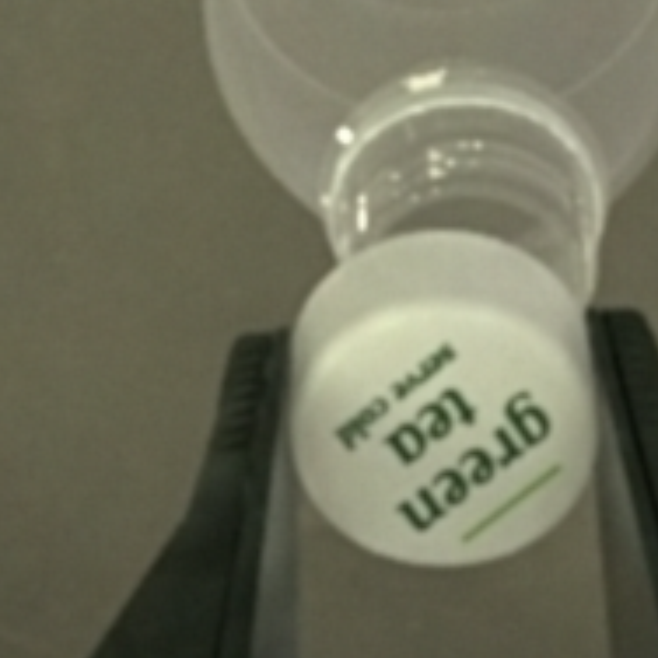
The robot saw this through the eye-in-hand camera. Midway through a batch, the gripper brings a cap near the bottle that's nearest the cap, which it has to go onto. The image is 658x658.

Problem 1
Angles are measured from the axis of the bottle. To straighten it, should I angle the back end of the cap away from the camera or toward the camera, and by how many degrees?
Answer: Away from the camera, 4 degrees

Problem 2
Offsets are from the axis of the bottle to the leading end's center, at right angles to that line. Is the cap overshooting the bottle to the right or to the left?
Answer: left

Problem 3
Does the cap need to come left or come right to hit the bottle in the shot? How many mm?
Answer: Right, 3.2 mm

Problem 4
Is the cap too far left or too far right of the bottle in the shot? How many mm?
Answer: Left, 3.2 mm

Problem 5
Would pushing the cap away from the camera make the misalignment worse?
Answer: Yes

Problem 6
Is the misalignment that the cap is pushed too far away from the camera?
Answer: Yes

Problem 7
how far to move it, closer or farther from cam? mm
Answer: closer, 5.0 mm
